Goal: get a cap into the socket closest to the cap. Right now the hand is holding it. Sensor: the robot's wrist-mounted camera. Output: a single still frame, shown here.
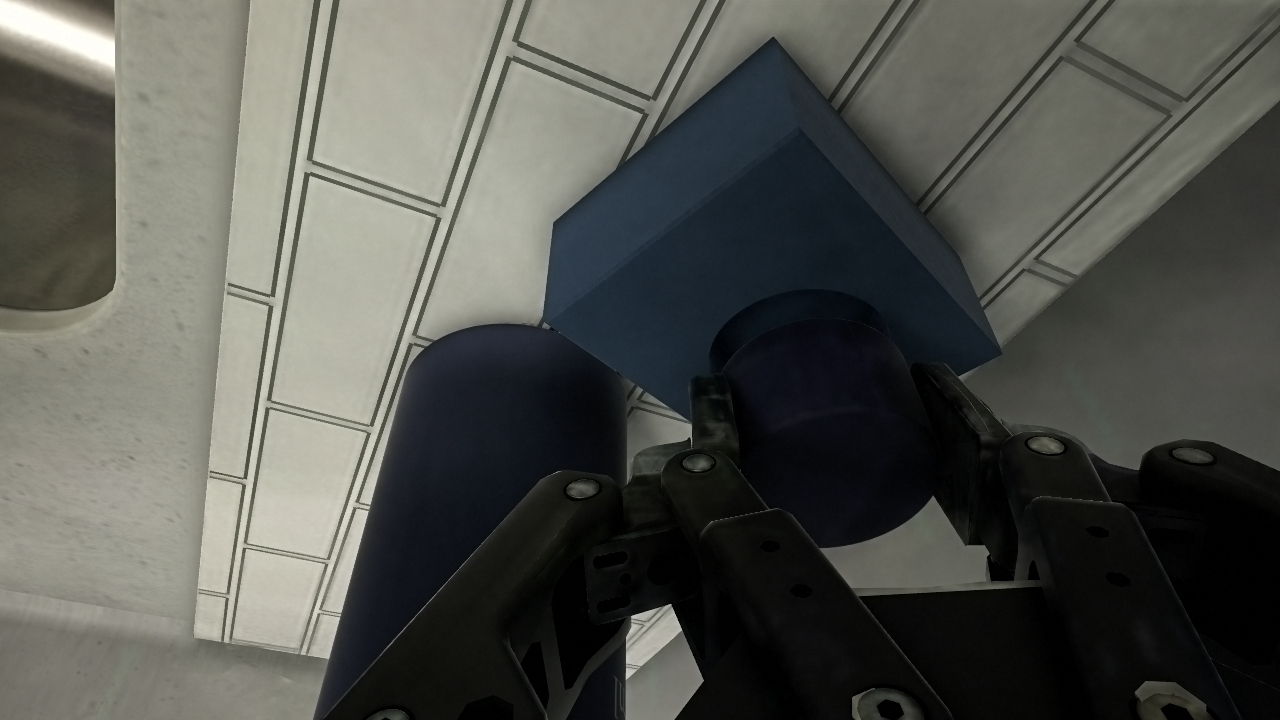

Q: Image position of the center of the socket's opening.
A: (798, 356)
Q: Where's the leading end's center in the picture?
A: (809, 390)
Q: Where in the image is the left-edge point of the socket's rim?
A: (710, 373)
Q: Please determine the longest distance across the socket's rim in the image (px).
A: 183 px
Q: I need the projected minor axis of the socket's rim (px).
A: 121 px
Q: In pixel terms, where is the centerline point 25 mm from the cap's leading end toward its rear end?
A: (831, 477)
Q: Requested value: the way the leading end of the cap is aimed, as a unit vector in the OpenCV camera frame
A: [-0.01, -0.66, 0.75]
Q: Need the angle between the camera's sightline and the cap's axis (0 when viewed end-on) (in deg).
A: 44.9°
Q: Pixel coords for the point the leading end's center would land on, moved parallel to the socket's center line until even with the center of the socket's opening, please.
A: (799, 340)
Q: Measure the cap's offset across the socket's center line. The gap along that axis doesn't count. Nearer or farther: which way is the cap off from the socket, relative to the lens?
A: Nearer
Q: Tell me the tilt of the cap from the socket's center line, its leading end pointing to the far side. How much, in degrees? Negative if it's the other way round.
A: 5.4
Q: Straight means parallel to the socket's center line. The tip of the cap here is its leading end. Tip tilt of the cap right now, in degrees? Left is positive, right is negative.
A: +1.6°
